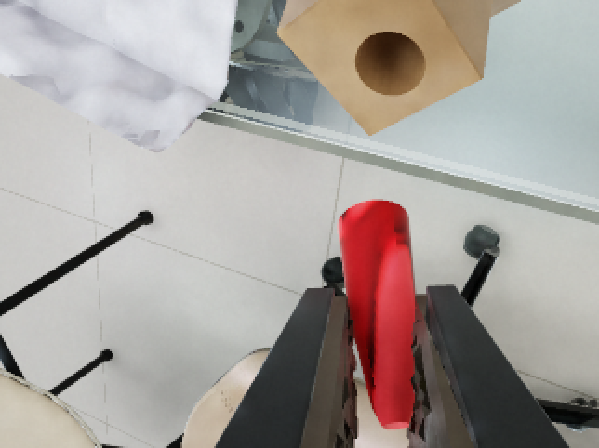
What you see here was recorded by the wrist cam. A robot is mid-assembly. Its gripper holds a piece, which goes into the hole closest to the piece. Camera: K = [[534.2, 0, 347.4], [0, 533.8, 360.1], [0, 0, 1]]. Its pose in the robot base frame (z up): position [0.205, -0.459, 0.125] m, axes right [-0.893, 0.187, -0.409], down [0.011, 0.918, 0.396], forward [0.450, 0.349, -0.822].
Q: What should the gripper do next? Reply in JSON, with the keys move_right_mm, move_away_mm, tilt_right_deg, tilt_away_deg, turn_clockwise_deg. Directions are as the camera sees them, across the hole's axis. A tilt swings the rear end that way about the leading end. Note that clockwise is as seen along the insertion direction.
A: {"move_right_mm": -2.5, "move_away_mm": -1.0, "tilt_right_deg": -14, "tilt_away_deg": 3, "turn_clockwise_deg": 0}
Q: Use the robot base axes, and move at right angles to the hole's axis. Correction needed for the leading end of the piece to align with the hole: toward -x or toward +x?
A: +x
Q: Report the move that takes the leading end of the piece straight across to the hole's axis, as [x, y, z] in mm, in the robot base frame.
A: [1.6, -1.6, 1.4]
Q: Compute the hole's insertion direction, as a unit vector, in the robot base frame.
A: [0.00, -0.67, -0.74]
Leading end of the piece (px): (373, 224)
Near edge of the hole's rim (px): (396, 32)
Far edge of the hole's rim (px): (384, 94)
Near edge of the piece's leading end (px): (378, 199)
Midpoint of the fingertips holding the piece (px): (381, 370)
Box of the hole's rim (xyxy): [354, 31, 425, 95]
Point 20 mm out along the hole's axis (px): (371, 153)
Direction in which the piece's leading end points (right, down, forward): [-0.07, -0.91, 0.40]
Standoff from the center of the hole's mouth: 32.6 mm
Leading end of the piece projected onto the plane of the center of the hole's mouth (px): (402, 73)
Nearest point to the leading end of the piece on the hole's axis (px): (358, 216)
